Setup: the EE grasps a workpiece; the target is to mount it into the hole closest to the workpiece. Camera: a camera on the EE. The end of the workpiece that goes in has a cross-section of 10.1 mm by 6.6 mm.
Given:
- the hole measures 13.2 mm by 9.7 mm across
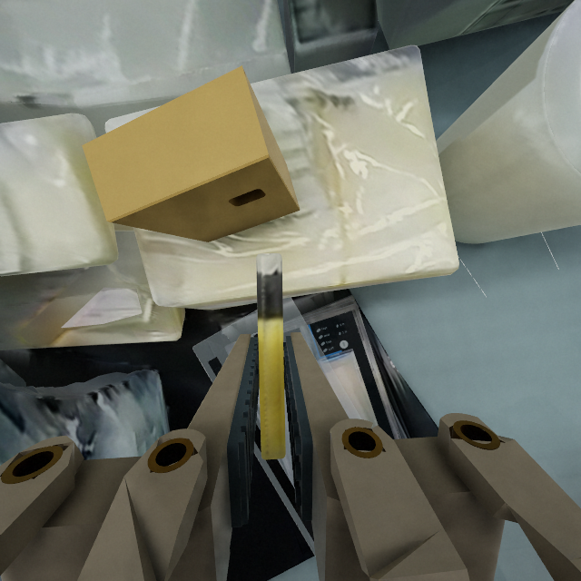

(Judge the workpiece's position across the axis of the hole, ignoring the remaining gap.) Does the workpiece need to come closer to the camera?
Yes.
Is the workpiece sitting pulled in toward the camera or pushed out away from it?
Pushed out away from the camera, 2.9 mm.
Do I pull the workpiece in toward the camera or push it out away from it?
Pull it in toward the camera, 2.9 mm.
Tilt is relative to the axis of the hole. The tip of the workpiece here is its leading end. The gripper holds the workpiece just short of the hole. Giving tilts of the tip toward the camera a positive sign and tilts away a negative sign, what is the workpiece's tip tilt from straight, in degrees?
+3°
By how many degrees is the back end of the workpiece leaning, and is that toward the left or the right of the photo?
16°, toward the left.
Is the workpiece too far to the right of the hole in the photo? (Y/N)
Y
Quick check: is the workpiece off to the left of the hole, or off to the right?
It's off to the right.
